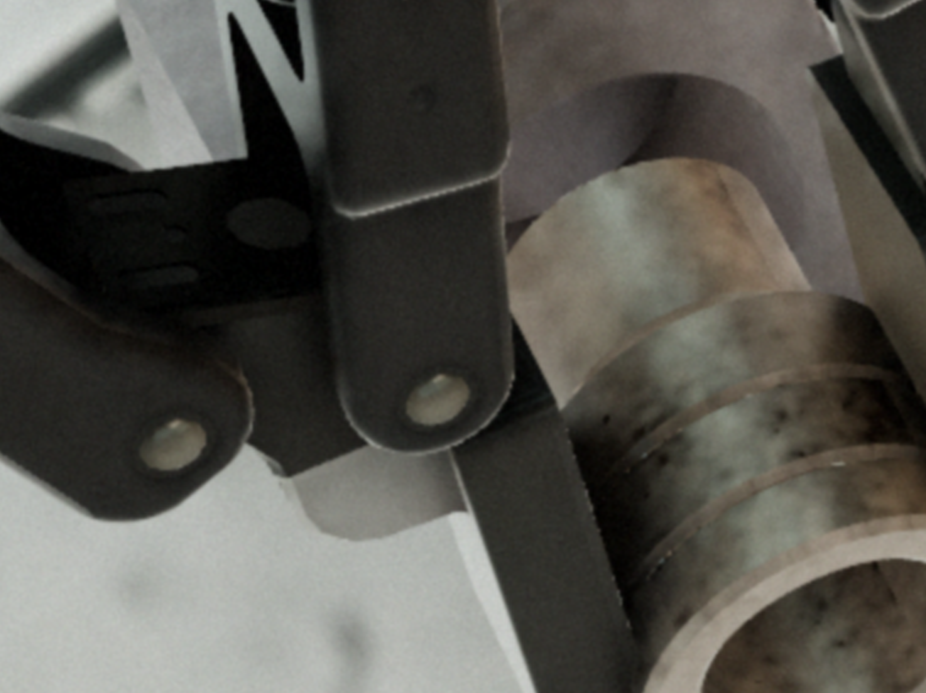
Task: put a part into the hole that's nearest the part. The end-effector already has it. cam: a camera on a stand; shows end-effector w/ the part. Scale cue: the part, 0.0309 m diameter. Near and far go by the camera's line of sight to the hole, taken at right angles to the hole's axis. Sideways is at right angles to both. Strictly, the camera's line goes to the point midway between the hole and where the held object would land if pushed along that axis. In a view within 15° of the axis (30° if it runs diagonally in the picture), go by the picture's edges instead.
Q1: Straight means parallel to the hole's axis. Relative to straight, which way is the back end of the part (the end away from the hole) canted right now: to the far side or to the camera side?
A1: Far side
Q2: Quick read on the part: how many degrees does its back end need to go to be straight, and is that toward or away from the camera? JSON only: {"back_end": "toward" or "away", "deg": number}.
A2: {"back_end": "toward", "deg": 10.4}
